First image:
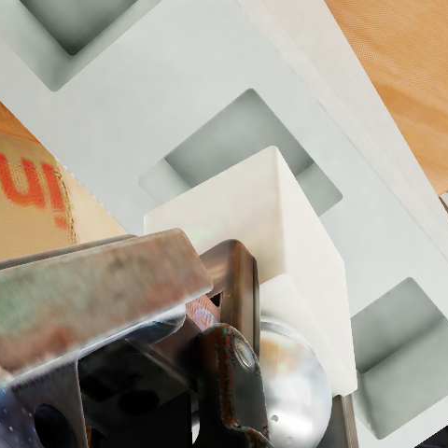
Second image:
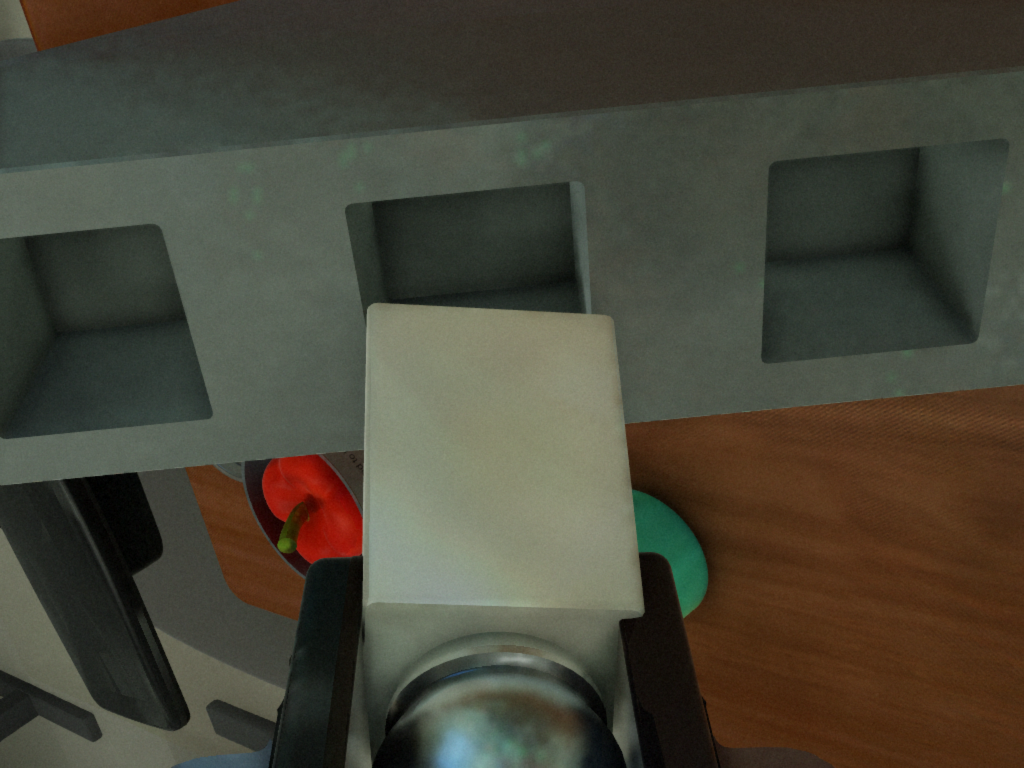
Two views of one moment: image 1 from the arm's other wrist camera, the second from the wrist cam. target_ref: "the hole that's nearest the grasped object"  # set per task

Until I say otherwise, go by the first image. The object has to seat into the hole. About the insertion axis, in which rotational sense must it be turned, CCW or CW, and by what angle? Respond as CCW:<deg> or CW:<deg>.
CCW:10

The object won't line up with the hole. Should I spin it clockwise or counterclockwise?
Spin it 10° counterclockwise.
